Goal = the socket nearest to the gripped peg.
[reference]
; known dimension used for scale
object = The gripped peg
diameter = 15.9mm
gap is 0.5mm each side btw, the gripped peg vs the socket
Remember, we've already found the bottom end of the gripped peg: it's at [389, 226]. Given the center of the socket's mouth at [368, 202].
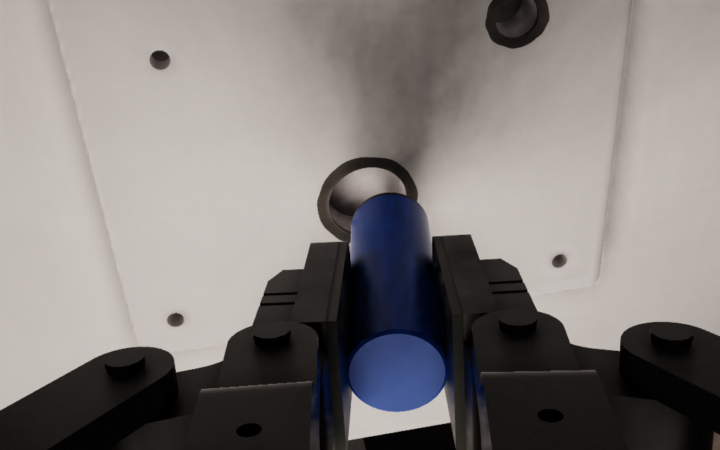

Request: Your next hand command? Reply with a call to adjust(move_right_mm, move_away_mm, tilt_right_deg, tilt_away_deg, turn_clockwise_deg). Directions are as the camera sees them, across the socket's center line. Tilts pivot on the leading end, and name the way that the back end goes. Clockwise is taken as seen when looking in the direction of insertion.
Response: adjust(-2.5, -0.5, 8, 8, 0)
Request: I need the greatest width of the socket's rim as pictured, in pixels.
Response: 79 px
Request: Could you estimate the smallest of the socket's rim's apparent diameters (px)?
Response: 67 px
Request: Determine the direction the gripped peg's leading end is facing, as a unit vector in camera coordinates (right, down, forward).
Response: [0.01, -0.46, 0.89]
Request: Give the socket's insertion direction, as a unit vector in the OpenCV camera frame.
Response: [-0.17, -0.53, 0.83]
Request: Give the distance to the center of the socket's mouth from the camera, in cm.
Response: 18.6 cm
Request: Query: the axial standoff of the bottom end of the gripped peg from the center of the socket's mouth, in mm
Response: 11 mm
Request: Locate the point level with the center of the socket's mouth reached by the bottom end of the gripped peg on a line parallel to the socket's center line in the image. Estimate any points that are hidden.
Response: [379, 199]
